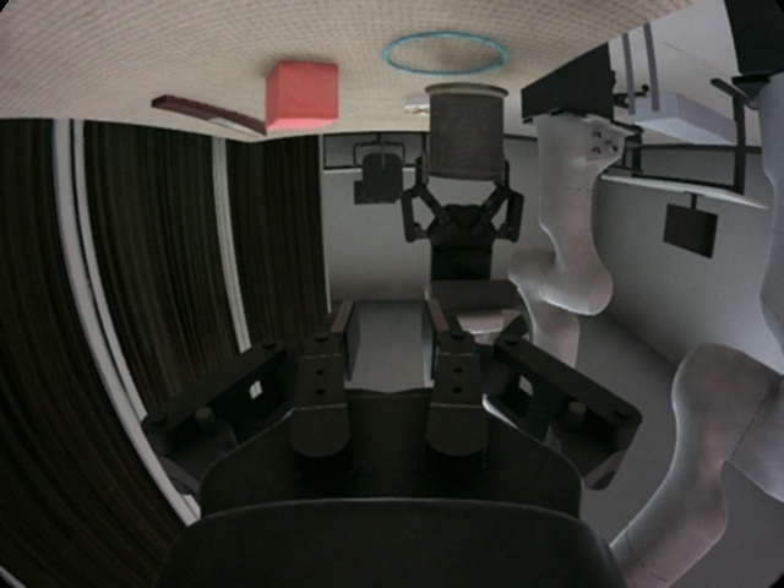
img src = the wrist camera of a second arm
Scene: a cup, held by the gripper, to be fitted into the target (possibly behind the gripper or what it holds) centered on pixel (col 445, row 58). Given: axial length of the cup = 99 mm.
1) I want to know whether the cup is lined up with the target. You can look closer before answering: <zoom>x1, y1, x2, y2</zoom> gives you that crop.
<zoom>340, 0, 630, 290</zoom>
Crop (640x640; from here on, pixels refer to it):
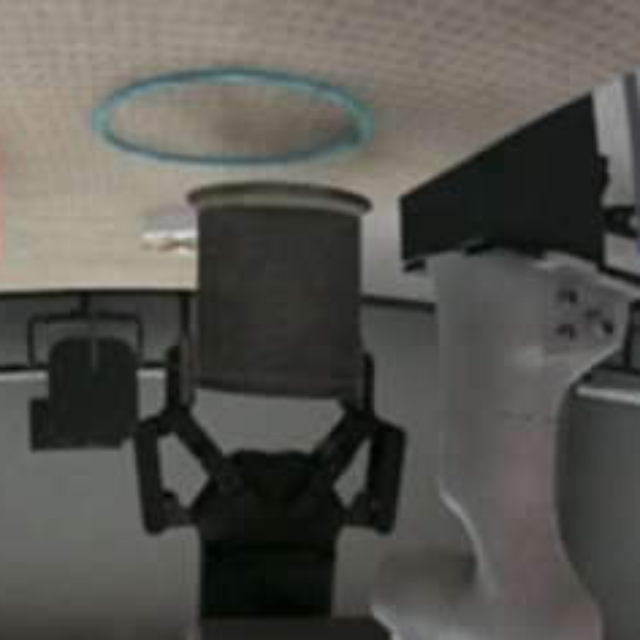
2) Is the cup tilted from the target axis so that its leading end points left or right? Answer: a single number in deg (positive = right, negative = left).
1
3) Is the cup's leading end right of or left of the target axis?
right
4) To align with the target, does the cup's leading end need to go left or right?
left
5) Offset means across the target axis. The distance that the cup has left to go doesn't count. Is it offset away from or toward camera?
Away
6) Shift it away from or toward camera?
Toward
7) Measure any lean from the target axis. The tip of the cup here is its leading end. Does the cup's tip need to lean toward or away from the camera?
It needs to lean away from the camera.
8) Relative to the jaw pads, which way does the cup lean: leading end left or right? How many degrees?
0°
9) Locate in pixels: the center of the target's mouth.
(231, 129)
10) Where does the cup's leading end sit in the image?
(279, 196)
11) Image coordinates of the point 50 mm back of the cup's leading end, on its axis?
(278, 293)
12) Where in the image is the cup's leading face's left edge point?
(187, 194)
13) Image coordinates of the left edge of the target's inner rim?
(103, 135)
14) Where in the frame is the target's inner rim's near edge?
(224, 80)
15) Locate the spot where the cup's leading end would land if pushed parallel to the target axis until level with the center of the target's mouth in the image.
(277, 138)
